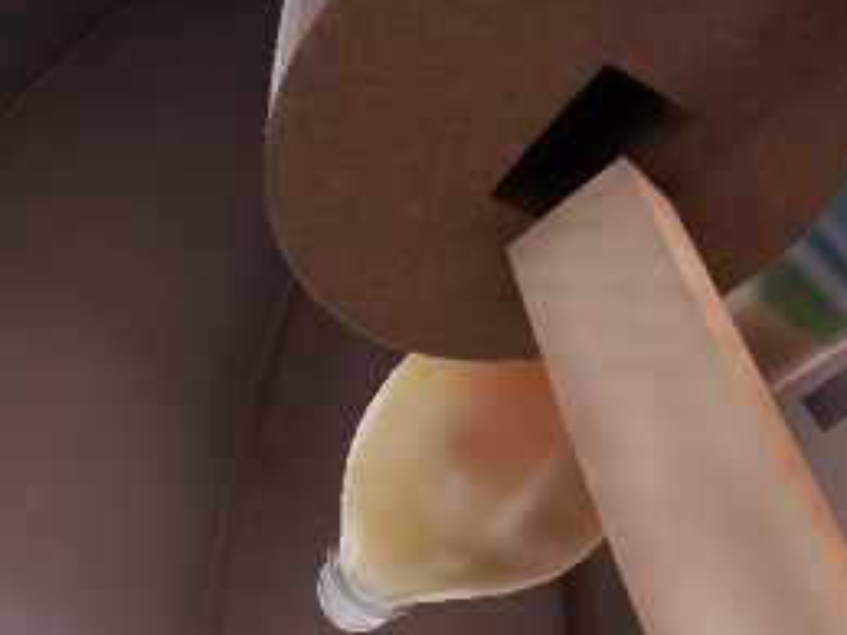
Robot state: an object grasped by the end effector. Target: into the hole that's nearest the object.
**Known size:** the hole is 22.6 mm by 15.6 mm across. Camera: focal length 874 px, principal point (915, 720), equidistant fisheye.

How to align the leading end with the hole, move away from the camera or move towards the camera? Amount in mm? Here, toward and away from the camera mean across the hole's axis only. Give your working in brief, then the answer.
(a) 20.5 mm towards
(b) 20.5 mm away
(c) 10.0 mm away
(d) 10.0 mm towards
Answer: Leading end at (590, 224), hole at (591, 154)
Gap along the axis ≈ 1.9 mm
Pushed straight in, it lands at (587, 215)
Its miss has a component of 55.8 px away from the camera
Scale that way ≈ 5.57 px/mm
Offset = 55.8 / 5.57 = 10.0 mm
Answer: d

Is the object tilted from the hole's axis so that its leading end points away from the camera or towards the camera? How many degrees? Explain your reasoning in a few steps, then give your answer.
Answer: If it were straight, the object would be seen about 43° from end-on
It's seen about 41° from end-on
Its rear end leans 43 - 41 = 2° towards the camera, so its leading end points away from the camera
Answer: away, 2°

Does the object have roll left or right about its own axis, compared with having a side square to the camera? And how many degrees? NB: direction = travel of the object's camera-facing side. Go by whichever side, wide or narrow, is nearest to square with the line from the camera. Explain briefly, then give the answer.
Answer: Across its leading end, its midline runs from (534, 268) to (648, 180)
Square to the camera, that would run from (523, 255) to (657, 195)
So it's rolled about 19° left
Answer: left, 19°

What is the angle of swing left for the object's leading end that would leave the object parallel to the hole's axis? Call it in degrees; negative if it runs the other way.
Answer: -3

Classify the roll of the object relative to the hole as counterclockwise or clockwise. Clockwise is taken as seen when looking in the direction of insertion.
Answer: clockwise

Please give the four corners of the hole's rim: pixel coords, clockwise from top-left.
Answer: (607, 62), (697, 117), (579, 234), (487, 197)

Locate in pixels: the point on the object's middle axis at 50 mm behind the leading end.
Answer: (720, 524)

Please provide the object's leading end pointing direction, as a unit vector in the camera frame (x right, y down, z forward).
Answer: [-0.44, -0.88, 0.18]

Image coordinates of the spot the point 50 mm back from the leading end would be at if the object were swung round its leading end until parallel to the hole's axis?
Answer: (702, 540)

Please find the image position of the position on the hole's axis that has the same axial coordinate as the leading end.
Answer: (594, 162)
